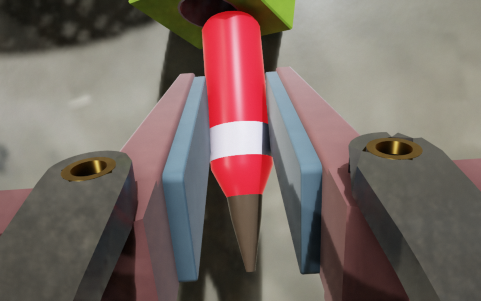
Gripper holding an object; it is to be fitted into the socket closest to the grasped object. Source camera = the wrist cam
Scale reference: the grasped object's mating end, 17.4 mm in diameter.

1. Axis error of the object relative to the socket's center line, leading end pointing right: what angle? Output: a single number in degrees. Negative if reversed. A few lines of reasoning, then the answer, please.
Leading end at [230, 24]
50 mm back along its center line: [243, 189]
If it were straight, that would be at [207, 188]
The difference has a component of 35.6 px right
At about 3.59 px/mm, that's 35.6 / 3.59 = 9.9 mm
Its rear end leans asin(9.9 / 50) = 11° that way, so its leading end points left
Answer: -11

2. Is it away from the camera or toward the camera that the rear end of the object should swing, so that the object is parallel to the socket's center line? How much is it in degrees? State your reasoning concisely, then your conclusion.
If it were straight, the object would be seen about 62° from end-on
It's seen about 61° from end-on
Its rear end leans 62 - 61 = 1° toward the camera, so its leading end points away from the camera
Answer: 1 degree away
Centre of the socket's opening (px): [210, 13]
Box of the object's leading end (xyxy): [202, 8, 258, 37]
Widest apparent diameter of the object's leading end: 56 px
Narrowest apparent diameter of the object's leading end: 29 px
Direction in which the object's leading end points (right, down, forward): [-0.08, -0.98, 0.20]
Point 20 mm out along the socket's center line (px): [200, 75]
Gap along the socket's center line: 2.6 mm
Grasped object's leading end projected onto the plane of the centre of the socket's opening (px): [231, 16]
